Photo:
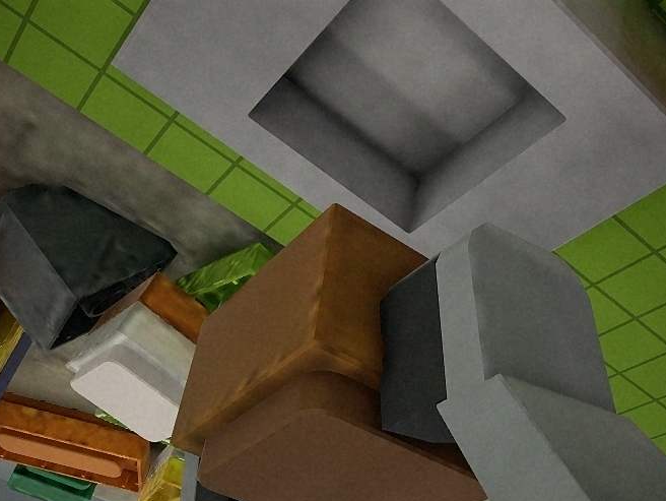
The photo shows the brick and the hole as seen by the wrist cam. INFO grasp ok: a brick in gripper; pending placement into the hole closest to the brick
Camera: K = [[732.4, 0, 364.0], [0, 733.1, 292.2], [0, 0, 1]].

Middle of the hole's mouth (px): (401, 117)
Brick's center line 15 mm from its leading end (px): (350, 419)
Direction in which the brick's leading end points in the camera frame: [0.09, -0.78, 0.62]
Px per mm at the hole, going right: 6.8
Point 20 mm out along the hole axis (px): (382, 208)
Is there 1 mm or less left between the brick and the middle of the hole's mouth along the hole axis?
No
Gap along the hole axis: 29.0 mm
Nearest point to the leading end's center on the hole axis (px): (372, 258)
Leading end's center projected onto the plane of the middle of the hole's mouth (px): (389, 180)
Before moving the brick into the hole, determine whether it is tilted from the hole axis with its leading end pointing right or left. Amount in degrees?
4° left
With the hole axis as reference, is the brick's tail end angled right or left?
Right
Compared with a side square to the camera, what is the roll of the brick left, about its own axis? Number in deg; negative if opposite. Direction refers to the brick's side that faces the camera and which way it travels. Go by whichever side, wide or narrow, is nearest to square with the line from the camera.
-34
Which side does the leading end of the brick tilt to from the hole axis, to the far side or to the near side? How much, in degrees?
2° to the near side
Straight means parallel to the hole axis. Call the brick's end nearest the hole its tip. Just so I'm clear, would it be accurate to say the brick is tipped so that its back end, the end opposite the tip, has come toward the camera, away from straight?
No
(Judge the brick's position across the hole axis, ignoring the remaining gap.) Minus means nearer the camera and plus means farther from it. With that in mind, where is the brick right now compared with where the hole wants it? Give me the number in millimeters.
+12.3 mm
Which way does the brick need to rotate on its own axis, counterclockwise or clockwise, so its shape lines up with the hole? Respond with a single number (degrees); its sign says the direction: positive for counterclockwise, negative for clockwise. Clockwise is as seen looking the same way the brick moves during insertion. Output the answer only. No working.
-1
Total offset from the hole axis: 12.3 mm
